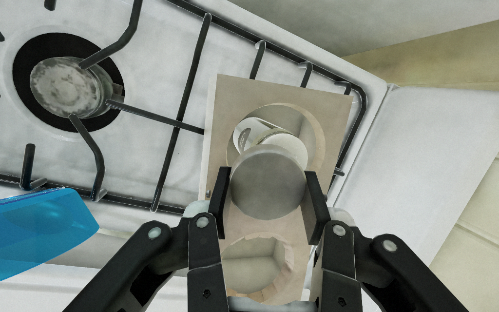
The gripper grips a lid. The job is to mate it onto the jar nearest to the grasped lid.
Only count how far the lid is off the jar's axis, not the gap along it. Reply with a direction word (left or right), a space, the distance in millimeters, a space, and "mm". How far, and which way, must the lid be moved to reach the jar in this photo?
right 16.6 mm
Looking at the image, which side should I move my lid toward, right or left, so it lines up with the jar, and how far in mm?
Right, 16.6 mm
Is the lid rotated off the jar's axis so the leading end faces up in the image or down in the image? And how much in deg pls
2.1° up
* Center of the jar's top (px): (282, 162)
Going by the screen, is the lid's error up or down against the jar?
The error is down on the screen.
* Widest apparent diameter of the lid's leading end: 72 px
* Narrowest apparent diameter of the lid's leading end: 65 px
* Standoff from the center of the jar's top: 14.5 mm
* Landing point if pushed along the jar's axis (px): (259, 170)
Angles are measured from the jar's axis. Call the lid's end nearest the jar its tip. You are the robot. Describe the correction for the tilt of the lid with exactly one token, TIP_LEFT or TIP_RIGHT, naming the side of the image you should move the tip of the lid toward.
TIP_LEFT
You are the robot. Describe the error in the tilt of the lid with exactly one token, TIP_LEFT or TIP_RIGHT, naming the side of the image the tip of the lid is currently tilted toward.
TIP_RIGHT
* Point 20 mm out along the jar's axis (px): (295, 172)
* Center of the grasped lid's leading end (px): (266, 178)
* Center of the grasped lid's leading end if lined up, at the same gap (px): (291, 169)
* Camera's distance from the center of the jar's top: 14.9 cm
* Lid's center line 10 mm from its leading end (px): (267, 185)
